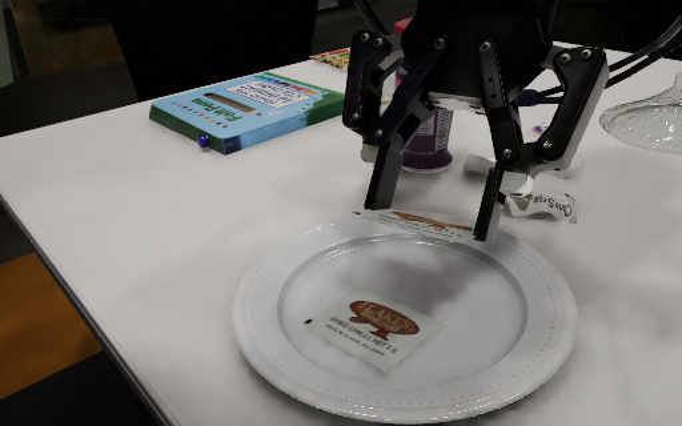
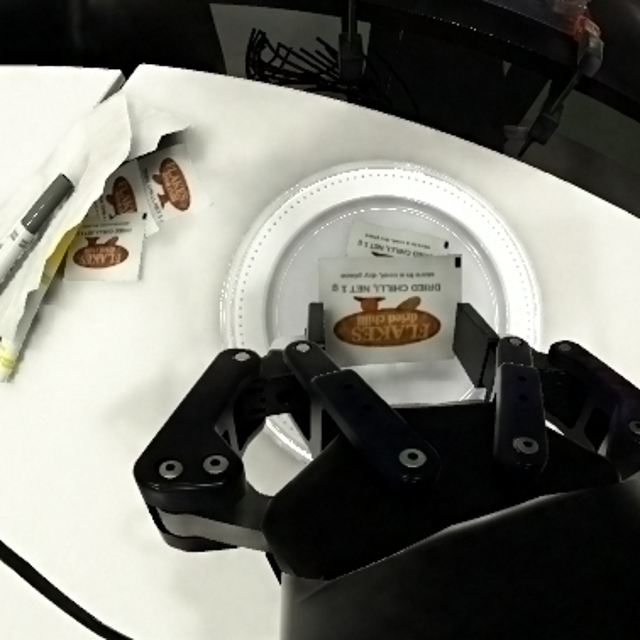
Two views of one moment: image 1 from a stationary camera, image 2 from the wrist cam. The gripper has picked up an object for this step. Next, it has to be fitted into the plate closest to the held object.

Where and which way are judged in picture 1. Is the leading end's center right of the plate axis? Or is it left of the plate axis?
right

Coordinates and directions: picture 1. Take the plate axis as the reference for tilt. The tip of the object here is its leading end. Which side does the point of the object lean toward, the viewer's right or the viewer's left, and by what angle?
The viewer's left, 8°

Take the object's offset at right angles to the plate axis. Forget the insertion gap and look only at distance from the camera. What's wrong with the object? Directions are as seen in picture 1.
Too far from the camera.

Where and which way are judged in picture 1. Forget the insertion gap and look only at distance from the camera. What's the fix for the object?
Move it toward the camera.

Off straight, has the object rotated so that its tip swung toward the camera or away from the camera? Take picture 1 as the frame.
Toward the camera

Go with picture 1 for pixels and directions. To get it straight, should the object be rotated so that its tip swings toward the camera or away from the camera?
Away from the camera

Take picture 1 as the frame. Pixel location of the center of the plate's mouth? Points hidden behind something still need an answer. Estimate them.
(399, 289)

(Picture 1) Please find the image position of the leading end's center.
(422, 226)

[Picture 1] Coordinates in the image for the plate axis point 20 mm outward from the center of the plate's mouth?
(399, 259)

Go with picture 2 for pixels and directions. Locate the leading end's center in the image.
(391, 311)

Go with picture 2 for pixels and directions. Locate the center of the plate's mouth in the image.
(395, 310)

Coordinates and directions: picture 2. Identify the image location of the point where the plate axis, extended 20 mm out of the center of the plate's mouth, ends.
(403, 302)

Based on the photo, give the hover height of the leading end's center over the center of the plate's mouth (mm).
40

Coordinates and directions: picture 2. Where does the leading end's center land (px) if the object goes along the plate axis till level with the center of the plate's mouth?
(377, 324)

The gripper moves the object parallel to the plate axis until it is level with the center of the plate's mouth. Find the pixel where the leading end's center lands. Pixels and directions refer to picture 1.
(421, 286)
